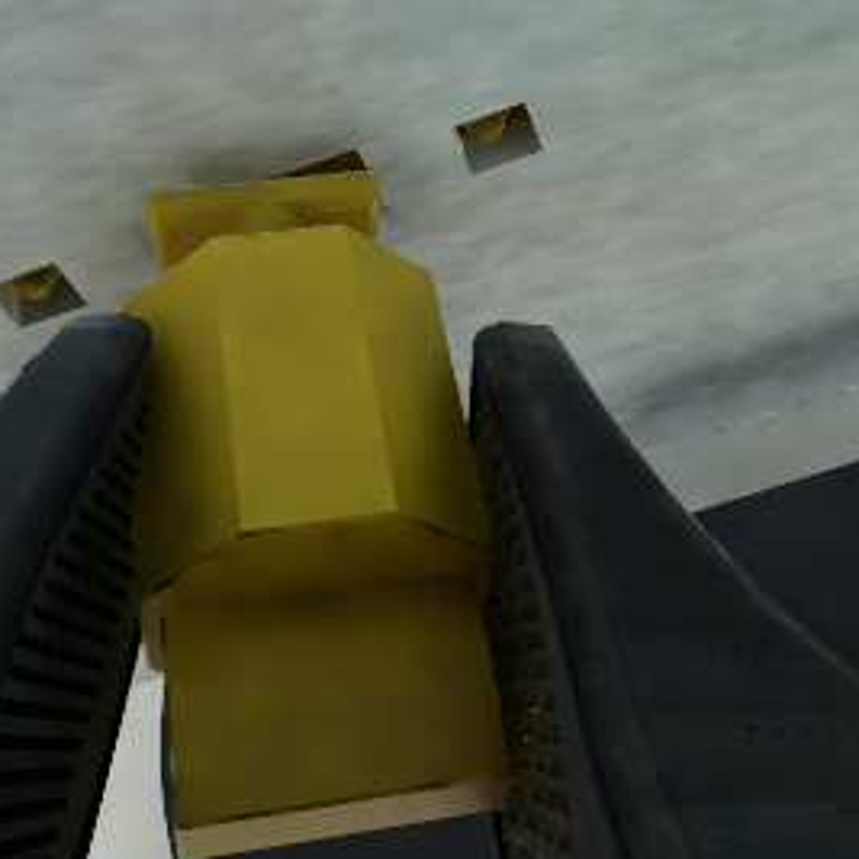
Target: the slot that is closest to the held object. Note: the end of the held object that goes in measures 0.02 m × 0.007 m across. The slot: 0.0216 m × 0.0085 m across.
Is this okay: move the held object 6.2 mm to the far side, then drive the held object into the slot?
No. Roll the held object 20° counterclockwise, as seen from its back end. Then make that move, and slide it straight in.
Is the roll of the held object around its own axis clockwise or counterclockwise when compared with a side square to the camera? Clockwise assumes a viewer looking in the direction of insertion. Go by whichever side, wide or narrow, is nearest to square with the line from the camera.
clockwise
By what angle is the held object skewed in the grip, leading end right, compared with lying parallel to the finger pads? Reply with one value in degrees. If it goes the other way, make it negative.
-9
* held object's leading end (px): [261, 199]
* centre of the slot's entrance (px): [263, 219]
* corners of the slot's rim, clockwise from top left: [136, 229], [356, 153], [386, 210], [175, 281]
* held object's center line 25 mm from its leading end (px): [295, 445]
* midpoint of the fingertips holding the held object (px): [309, 427]
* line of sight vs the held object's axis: 50°
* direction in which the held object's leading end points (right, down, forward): [-0.17, -0.68, 0.71]
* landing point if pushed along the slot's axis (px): [258, 175]
